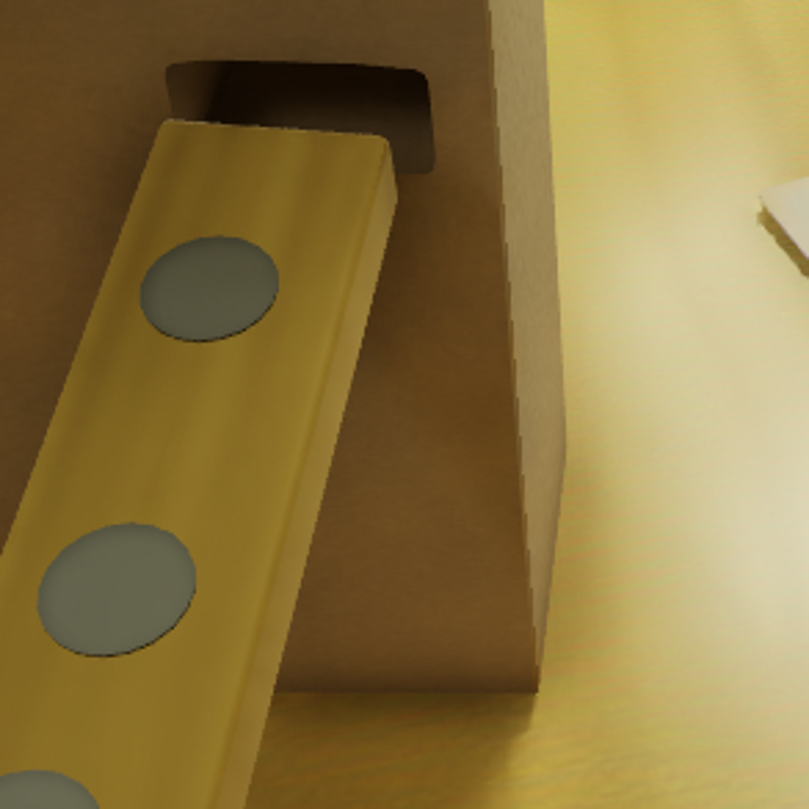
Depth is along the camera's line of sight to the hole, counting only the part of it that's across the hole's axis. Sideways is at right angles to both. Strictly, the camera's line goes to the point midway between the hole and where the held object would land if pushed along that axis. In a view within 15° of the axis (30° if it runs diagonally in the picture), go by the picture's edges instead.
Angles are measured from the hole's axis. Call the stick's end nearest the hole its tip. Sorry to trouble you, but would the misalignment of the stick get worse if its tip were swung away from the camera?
No
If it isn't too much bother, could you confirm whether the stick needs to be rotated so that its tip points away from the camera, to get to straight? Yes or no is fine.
Yes
